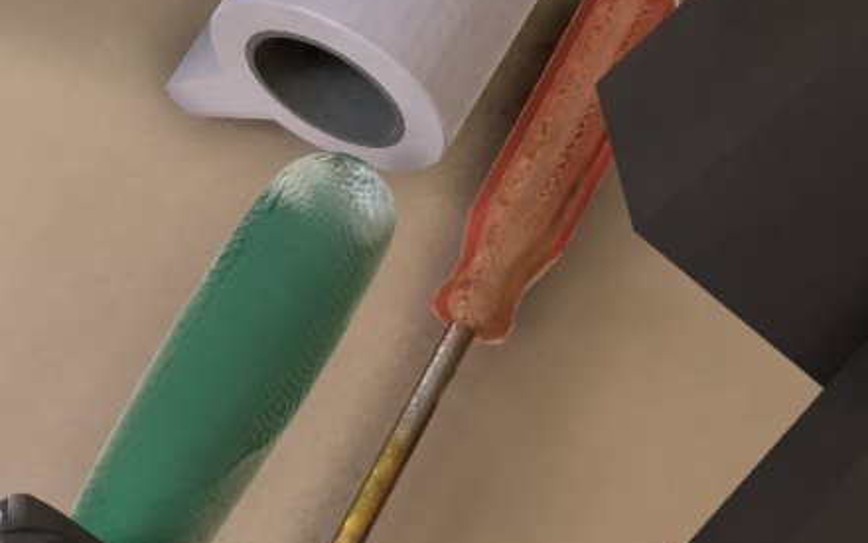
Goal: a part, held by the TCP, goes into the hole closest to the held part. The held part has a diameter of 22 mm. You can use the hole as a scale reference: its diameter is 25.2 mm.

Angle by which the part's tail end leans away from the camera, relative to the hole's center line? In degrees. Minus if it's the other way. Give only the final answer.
-5.8
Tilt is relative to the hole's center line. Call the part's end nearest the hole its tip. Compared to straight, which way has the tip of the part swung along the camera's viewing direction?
Away from the camera
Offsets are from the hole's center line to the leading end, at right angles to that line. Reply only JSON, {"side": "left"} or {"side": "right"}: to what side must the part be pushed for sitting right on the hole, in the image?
{"side": "left"}
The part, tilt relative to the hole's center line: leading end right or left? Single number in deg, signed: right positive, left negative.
0.0
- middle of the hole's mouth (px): (323, 91)
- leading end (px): (359, 168)
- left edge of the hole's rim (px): (252, 48)
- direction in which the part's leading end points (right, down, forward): [0.53, -0.80, 0.30]
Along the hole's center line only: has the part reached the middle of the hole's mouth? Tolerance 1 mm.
no
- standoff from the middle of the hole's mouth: 7.7 mm
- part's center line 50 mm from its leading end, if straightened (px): (188, 446)
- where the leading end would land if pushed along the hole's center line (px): (384, 128)
